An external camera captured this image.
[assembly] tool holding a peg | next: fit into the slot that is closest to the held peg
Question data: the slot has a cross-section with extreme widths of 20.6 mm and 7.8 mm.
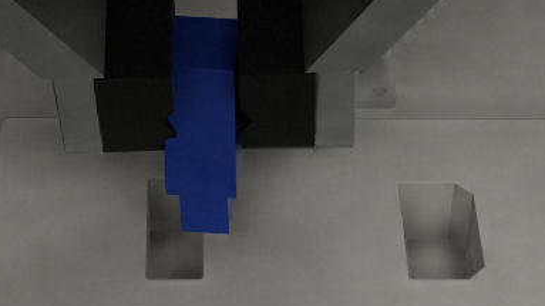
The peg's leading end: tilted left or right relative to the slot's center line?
right
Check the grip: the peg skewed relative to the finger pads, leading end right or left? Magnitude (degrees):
0 degrees
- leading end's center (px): x=213, y=183
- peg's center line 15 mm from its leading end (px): x=208, y=105
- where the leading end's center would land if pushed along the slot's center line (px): x=213, y=224
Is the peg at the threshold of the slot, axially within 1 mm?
no
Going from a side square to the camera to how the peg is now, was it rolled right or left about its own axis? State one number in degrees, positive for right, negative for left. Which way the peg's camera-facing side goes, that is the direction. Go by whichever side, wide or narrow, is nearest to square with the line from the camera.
-9
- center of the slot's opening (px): x=174, y=226
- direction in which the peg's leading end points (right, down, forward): [-0.01, 0.65, 0.76]
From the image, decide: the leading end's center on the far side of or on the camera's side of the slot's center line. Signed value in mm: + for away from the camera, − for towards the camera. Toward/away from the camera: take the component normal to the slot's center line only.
0.4
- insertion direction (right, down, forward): [-0.05, 0.72, 0.69]
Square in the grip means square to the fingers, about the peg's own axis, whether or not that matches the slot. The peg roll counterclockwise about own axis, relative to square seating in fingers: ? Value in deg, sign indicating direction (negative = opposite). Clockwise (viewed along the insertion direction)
-7
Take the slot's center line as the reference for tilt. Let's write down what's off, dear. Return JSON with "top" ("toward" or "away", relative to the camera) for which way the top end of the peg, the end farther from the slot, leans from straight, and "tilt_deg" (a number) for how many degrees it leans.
{"top": "toward", "tilt_deg": 6}
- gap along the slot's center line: 7.5 mm
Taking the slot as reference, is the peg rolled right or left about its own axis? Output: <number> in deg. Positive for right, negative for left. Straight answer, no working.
-7
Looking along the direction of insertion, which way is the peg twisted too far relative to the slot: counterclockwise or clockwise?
clockwise
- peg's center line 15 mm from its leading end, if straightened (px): x=213, y=97
